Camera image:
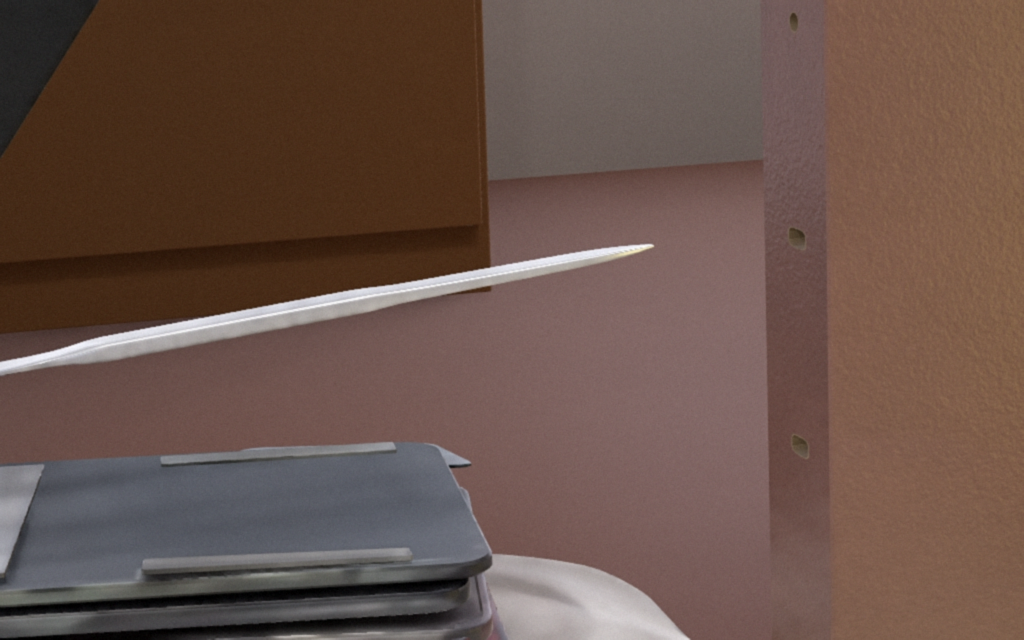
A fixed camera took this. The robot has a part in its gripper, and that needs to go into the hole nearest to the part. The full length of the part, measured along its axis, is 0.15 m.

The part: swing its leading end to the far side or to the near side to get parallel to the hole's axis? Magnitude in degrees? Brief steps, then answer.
If it were straight, the part would be seen about 68° from end-on
It's seen about 70° from end-on
Its rear end leans 70 - 68 = 2° to the far side, so its leading end points to the near side
Answer: Far side, 2°
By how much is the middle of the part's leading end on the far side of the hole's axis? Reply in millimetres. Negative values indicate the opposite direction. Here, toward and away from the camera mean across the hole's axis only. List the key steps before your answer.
Leading end at (653, 245), hole at (797, 238)
Gap along the axis ≈ 26.2 mm
Pushed straight in, it lands at (790, 230)
Its miss has a component of 5.5 px to the far side
Scale that way ≈ 2.42 px/mm
Offset = 5.5 / 2.42 = 2.3 mm
Answer: +2.3
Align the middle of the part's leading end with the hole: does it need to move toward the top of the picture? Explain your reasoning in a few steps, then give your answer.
Leading end at (653, 245), hole at (797, 238)
Gap along the axis ≈ 26.2 mm
Pushed straight in, it lands at (790, 230)
Its miss has a component of 9.1 px toward the top of the picture
Scale that way ≈ 5.69 px/mm
Offset = 9.1 / 5.69 = 1.6 mm
Answer: No
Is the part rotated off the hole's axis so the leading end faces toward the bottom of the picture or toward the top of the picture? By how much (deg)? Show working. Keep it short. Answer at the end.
Leading end at (653, 245)
50 mm back along its center line: (376, 298)
If it were straight, that would be at (376, 277)
The difference has a component of 20.6 px toward the bottom of the picture
At about 5.98 px/mm, that's 20.6 / 5.98 = 3.4 mm
Its rear end leans asin(3.4 / 50) = 4° that way, so its leading end points toward the top of the picture
Answer: Up, 4°
